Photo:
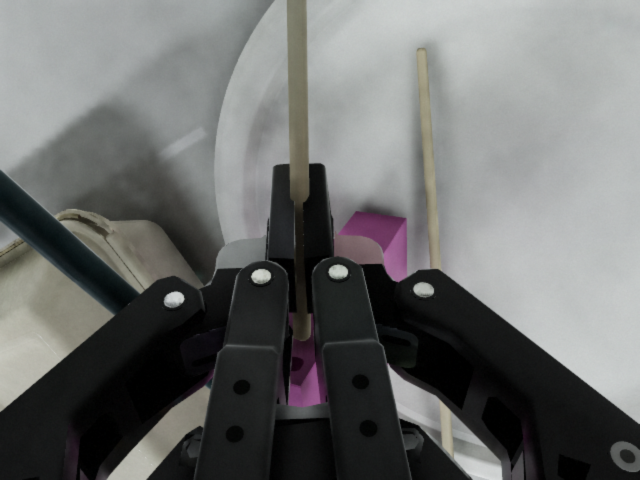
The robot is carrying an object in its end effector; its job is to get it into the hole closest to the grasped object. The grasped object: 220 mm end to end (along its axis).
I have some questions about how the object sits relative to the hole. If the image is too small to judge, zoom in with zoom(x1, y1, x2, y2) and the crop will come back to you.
zoom(230, 250, 380, 400)
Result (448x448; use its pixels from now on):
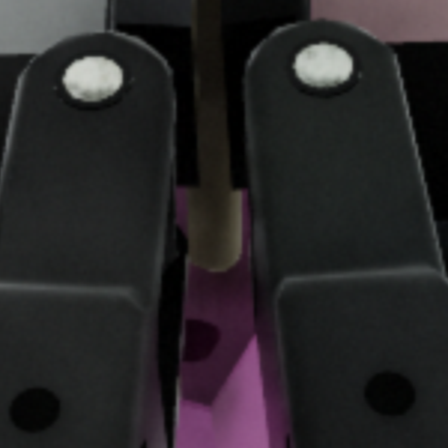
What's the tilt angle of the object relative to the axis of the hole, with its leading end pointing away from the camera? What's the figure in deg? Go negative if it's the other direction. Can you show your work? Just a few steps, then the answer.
Leading end at [215, 260]
10 mm back along its center line: [213, 167]
If it were straight, that would be at [204, 178]
The difference has a component of 11.4 px away from the camera
At about 6.58 px/mm, that's 11.4 / 6.58 = 1.7 mm
Its rear end leans asin(1.7 / 10) = 10° that way, so its leading end points towards the camera
Final answer: -10
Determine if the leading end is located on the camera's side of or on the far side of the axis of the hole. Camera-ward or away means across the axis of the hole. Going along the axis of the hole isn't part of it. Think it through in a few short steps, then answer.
Leading end at [215, 260], hole at [189, 340]
Gap along the axis ≈ 1.2 mm
Pushed straight in, it lands at [216, 269]
Its miss has a component of 65.3 px away from the camera
Scale that way ≈ 7.22 px/mm
Offset = 65.3 / 7.22 = 9.0 mm
Final answer: far side
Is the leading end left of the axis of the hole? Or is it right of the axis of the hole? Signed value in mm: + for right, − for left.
3.4
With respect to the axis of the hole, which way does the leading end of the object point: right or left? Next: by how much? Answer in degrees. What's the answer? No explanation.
6° left
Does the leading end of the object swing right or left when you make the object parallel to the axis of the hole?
right
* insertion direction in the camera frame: [0.08, 0.85, 0.52]
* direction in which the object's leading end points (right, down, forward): [0.00, 0.94, 0.35]
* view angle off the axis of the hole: 47°
